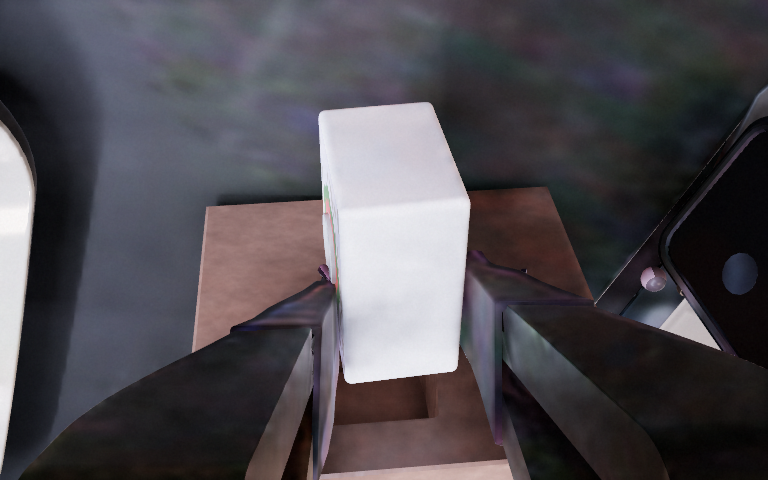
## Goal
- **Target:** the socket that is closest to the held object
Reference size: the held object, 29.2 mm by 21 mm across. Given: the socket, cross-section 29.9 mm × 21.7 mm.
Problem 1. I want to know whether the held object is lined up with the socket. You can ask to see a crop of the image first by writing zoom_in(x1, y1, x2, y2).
zoom_in(220, 80, 620, 480)
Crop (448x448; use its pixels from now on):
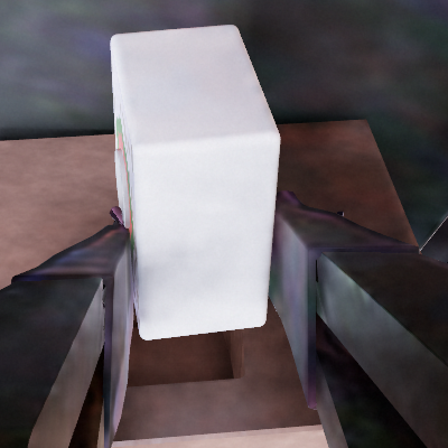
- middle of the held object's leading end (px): (188, 269)
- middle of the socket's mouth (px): (173, 312)
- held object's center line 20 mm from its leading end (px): (189, 173)
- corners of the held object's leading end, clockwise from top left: (119, 216), (229, 204), (267, 328), (140, 344)
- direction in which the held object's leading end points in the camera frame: [0.00, 0.77, 0.63]
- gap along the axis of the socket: 10.0 mm
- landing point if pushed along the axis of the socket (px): (188, 311)
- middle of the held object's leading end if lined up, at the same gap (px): (173, 269)

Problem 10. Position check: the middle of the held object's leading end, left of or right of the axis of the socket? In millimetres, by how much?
right, 2.5 mm

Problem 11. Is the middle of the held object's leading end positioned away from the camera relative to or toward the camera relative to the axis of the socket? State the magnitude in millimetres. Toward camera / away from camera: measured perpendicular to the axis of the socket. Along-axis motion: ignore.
away, 0.2 mm

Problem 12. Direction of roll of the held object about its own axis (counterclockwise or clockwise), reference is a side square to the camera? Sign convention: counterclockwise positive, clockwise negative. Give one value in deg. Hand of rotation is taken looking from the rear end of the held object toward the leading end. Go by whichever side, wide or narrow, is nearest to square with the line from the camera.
10

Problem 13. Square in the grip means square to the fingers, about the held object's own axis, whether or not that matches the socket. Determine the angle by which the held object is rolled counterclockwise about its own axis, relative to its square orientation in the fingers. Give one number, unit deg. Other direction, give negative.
6

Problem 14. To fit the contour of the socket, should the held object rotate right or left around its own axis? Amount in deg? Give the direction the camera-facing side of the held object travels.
left, 4°

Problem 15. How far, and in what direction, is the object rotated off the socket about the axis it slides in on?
4 degrees counterclockwise
